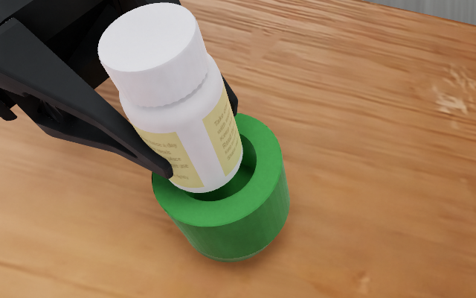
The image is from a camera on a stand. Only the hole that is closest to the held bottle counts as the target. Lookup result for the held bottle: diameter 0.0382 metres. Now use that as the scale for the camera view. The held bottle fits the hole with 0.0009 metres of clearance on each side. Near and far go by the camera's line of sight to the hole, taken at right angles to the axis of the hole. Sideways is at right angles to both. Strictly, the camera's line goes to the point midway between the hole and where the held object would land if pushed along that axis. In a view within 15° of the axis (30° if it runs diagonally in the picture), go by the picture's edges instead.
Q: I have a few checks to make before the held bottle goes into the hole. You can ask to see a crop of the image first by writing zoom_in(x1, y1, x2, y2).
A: zoom_in(30, 0, 300, 270)
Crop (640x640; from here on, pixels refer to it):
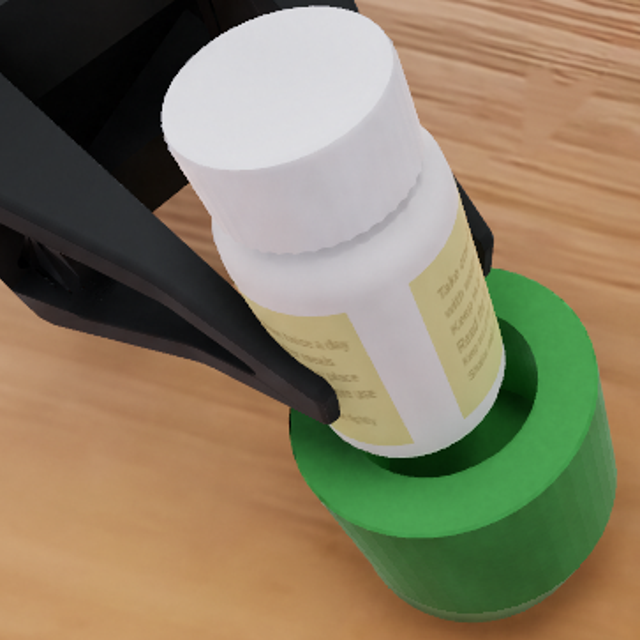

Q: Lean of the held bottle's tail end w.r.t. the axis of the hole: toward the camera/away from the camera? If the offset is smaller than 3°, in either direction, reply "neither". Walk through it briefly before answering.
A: Leading end at [415, 380]
50 mm back along its center line: [335, 209]
If it were straight, that would be at [330, 207]
The difference has a component of 3.5 px toward the camera
At about 4.36 px/mm, that's 3.5 / 4.36 = 0.8 mm
Its tail end leans asin(0.8 / 50) = 1° that way, so its leading end points away from the camera
So: neither

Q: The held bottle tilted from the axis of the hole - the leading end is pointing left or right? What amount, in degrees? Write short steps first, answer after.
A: Leading end at [415, 380]
50 mm back along its center line: [335, 209]
If it were straight, that would be at [330, 207]
The difference has a component of 3.7 px right
At about 6.44 px/mm, that's 3.7 / 6.44 = 0.6 mm
Its tail end leans asin(0.6 / 50) = 1° that way, so its leading end points left
So: 1° left

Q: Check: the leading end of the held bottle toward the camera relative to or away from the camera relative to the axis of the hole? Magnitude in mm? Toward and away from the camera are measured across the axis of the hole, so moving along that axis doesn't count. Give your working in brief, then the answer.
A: Leading end at [415, 380], hole at [439, 387]
Gap along the axis ≈ 1.5 mm
Pushed straight in, it lands at [417, 384]
Its miss has a component of 12.5 px away from the camera
Scale that way ≈ 4.03 px/mm
Offset = 12.5 / 4.03 = 3.1 mm
So: 3.1 mm away

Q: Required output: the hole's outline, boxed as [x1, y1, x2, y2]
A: [343, 307, 537, 477]

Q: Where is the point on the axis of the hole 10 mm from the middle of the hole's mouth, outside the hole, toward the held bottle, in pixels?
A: [426, 359]

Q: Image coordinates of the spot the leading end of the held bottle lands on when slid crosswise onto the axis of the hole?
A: [437, 383]
